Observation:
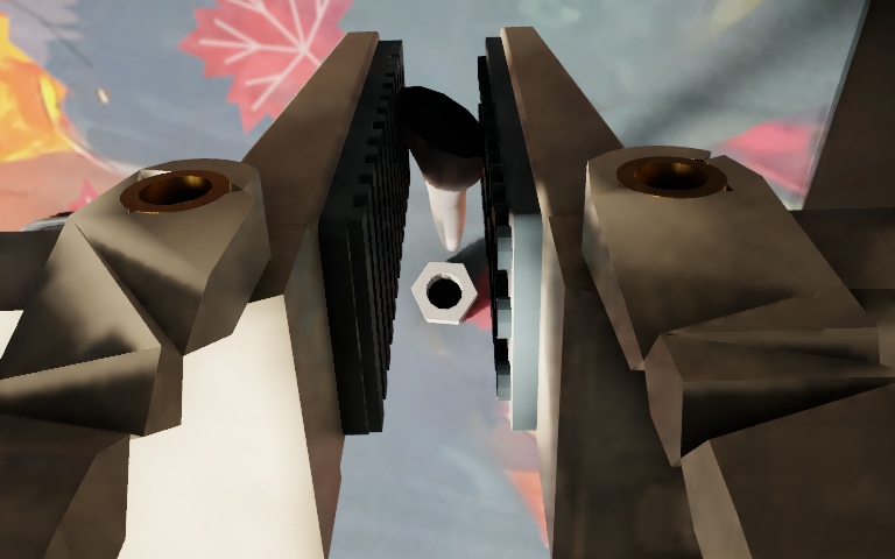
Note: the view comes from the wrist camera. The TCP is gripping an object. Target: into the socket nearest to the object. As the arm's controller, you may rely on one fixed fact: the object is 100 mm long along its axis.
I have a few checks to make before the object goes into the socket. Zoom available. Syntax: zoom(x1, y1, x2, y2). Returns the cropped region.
zoom(360, 170, 530, 340)
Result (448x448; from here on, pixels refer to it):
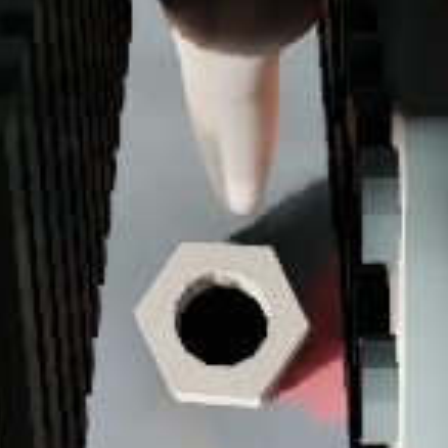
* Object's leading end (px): (240, 193)
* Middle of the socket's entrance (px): (221, 318)
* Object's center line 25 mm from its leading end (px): (237, 150)
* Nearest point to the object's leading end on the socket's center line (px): (219, 303)
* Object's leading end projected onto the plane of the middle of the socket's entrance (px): (241, 219)

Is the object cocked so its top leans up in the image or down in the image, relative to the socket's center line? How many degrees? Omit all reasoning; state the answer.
0.2 degrees down

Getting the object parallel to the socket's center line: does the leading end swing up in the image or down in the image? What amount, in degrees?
0.2 degrees down

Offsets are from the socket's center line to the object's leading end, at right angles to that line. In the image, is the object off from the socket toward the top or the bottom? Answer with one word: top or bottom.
top

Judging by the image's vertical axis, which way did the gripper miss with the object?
Up

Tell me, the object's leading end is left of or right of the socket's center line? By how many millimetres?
1.9 mm right

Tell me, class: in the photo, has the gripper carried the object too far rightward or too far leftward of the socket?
It has carried it too far rightward.
